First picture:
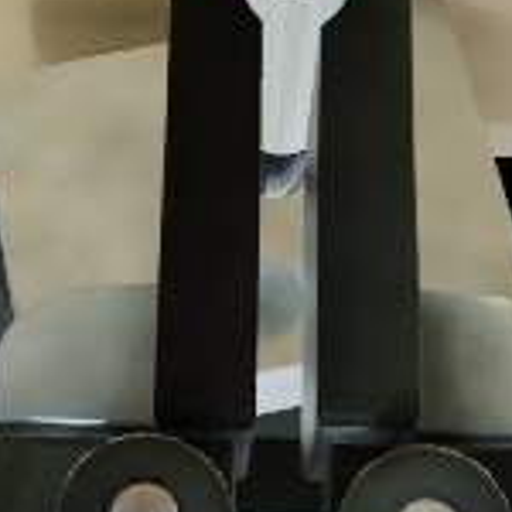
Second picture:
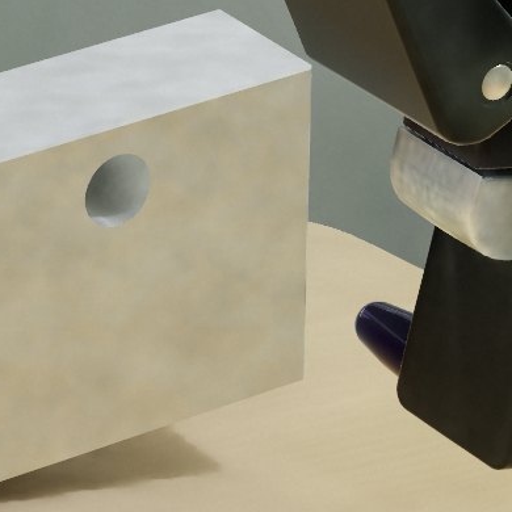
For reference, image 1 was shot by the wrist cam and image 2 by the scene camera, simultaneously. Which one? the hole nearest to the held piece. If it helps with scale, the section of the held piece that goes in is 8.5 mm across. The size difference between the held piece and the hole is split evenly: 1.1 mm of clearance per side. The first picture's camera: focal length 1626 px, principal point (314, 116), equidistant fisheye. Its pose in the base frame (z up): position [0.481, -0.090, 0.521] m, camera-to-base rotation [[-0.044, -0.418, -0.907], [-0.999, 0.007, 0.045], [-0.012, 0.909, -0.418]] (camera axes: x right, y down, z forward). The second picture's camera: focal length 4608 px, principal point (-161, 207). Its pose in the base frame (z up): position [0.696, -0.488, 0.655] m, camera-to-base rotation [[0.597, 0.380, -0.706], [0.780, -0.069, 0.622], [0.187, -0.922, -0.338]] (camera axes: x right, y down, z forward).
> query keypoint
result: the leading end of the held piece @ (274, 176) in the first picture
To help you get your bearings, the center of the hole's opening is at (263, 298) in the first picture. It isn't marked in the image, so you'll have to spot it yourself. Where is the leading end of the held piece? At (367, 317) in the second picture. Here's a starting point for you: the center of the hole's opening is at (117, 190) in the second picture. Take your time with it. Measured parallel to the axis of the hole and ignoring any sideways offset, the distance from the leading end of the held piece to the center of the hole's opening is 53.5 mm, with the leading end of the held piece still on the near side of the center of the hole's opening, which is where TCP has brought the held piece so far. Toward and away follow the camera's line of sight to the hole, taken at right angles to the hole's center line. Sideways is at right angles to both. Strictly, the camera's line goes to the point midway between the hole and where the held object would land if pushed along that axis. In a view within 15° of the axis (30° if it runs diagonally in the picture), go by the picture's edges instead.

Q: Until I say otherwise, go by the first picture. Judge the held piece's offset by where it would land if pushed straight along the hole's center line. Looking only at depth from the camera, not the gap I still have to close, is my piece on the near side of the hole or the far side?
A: It's on the near side.

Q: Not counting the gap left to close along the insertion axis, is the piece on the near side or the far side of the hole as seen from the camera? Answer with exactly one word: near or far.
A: near
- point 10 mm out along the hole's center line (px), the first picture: (265, 273)
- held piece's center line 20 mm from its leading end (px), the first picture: (284, 88)
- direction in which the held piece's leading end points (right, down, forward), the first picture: [-0.07, 0.42, 0.91]
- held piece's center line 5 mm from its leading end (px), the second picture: (391, 334)
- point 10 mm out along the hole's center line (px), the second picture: (160, 219)
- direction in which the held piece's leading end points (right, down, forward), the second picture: [-0.51, -0.39, 0.77]
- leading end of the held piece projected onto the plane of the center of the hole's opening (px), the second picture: (126, 156)
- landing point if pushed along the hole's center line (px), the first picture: (260, 334)

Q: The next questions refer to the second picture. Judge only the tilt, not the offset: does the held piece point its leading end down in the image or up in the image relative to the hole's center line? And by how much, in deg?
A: 0°
